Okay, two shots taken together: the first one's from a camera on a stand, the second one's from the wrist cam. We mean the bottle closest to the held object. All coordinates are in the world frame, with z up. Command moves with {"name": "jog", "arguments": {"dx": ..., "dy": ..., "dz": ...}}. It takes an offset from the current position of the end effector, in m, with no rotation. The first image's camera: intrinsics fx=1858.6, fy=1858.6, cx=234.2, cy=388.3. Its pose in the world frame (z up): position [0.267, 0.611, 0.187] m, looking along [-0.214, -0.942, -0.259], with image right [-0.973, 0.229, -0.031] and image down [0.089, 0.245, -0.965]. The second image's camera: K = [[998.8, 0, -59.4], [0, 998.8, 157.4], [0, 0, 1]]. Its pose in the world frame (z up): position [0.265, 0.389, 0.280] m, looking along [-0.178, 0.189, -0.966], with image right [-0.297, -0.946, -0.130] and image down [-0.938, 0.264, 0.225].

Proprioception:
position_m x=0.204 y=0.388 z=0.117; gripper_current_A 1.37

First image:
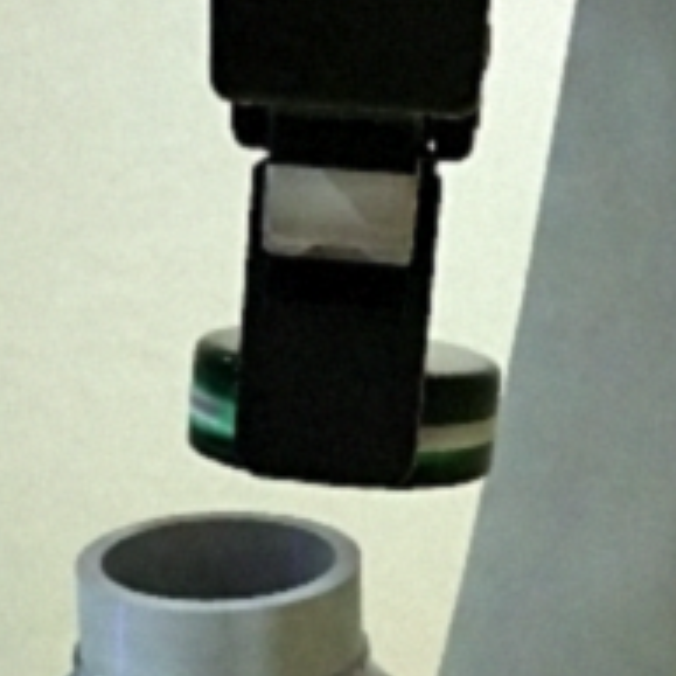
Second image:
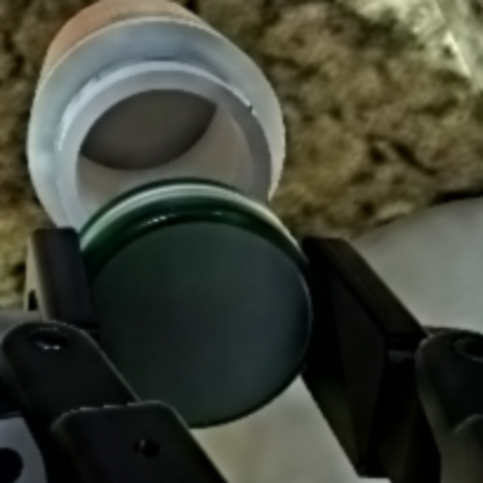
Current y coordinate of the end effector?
0.388
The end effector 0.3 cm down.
{"name": "jog", "arguments": {"dx": 0.000, "dy": 0.000, "dz": -0.003}}
